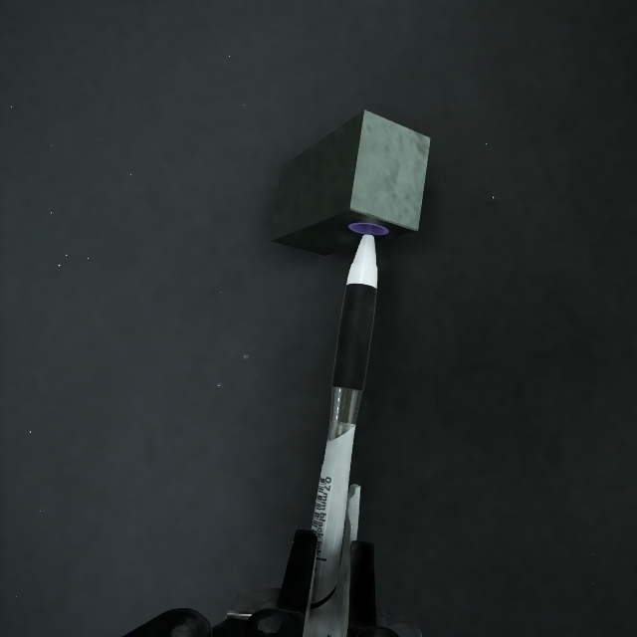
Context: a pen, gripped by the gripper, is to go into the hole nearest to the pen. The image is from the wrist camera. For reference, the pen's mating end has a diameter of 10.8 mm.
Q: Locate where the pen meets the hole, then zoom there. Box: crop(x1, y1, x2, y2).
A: crop(280, 180, 430, 330)
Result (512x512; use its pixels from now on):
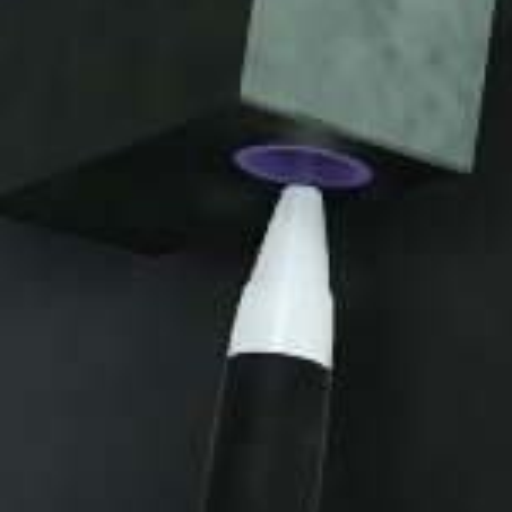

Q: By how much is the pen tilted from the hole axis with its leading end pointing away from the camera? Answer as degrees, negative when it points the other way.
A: 5

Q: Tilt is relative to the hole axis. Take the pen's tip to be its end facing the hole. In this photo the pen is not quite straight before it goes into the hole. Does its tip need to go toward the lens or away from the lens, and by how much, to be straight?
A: Toward the lens, 5°

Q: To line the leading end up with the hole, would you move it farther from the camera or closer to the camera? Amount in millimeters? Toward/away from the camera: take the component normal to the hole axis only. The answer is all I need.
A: Farther, 2 mm

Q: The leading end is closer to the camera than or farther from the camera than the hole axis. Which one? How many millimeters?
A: Closer, 2 mm
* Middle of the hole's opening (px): (302, 167)
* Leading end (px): (302, 191)
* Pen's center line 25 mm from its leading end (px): (269, 428)
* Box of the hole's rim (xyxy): [247, 149, 358, 183]
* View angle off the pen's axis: 69°
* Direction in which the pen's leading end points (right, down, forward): [0.15, -0.97, 0.19]
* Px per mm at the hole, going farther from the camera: 2.7
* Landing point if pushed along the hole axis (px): (307, 161)
